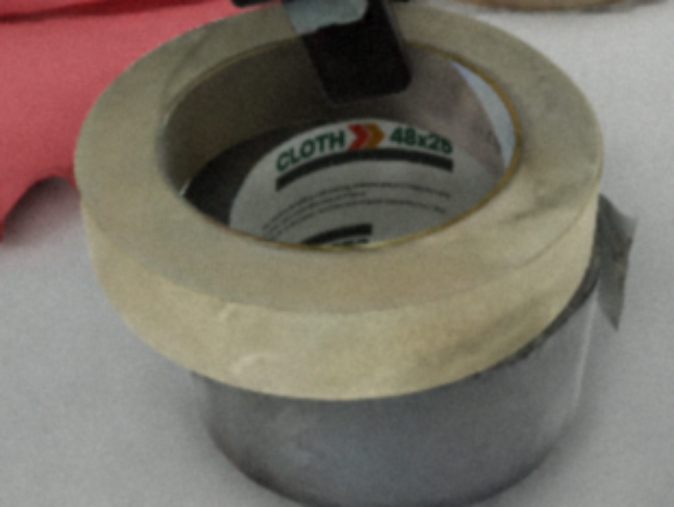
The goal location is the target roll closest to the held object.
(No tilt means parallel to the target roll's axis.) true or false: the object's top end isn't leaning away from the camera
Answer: false

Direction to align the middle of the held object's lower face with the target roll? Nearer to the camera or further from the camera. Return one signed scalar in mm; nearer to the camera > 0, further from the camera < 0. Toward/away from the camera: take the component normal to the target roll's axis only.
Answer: -5

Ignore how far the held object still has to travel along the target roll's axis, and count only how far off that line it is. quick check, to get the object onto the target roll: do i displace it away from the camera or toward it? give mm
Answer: away from the camera, 5 mm

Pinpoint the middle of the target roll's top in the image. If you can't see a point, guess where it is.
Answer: [387, 218]

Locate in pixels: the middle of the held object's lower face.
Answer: [340, 215]

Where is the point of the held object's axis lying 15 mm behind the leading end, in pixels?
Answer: [339, 164]

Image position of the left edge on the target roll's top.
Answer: [171, 217]

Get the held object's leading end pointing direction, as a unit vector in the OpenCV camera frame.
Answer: [0.02, 0.78, 0.62]

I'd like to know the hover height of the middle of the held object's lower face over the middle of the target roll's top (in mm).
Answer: 6

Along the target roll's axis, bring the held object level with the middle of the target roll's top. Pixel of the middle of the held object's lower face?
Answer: [340, 232]
